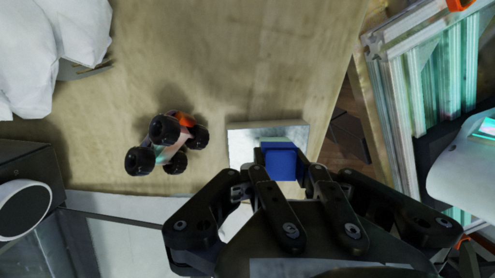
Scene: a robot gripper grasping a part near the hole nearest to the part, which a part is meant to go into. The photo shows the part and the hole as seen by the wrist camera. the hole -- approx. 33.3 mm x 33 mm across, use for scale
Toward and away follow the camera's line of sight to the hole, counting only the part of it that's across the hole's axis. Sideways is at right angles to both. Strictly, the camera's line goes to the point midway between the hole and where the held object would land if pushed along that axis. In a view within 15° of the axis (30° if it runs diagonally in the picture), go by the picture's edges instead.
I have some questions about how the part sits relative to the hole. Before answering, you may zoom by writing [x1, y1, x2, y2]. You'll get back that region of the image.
[220, 120, 320, 220]
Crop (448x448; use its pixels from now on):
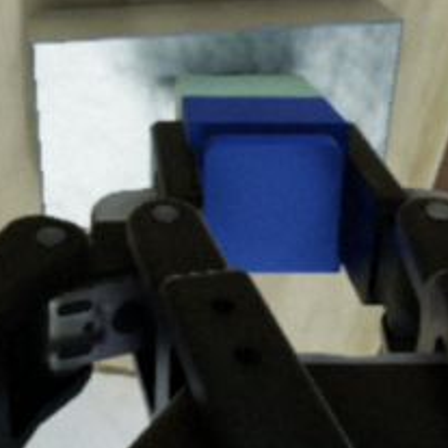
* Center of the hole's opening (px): [213, 132]
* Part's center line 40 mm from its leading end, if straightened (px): [288, 228]
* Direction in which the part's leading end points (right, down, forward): [-0.01, -0.23, 0.97]
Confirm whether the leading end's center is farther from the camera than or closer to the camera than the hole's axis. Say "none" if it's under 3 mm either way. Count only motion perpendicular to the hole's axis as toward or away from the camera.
none
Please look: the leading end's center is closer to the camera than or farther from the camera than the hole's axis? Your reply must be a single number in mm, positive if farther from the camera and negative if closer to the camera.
0.0
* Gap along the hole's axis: 7.5 mm
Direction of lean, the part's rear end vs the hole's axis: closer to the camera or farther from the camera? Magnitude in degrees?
Closer, 12 degrees
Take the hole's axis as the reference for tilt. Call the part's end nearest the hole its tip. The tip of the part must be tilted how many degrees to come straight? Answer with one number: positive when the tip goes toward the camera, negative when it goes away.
+12°
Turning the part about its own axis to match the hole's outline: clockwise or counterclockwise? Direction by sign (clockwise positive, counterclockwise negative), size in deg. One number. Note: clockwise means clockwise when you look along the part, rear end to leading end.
-2
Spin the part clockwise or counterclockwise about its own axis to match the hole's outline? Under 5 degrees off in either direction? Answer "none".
none
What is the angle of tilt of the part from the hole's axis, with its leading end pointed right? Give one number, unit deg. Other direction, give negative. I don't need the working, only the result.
1
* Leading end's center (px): [238, 137]
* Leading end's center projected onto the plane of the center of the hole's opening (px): [230, 123]
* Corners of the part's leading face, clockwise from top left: [175, 74], [304, 74], [298, 197], [173, 197]
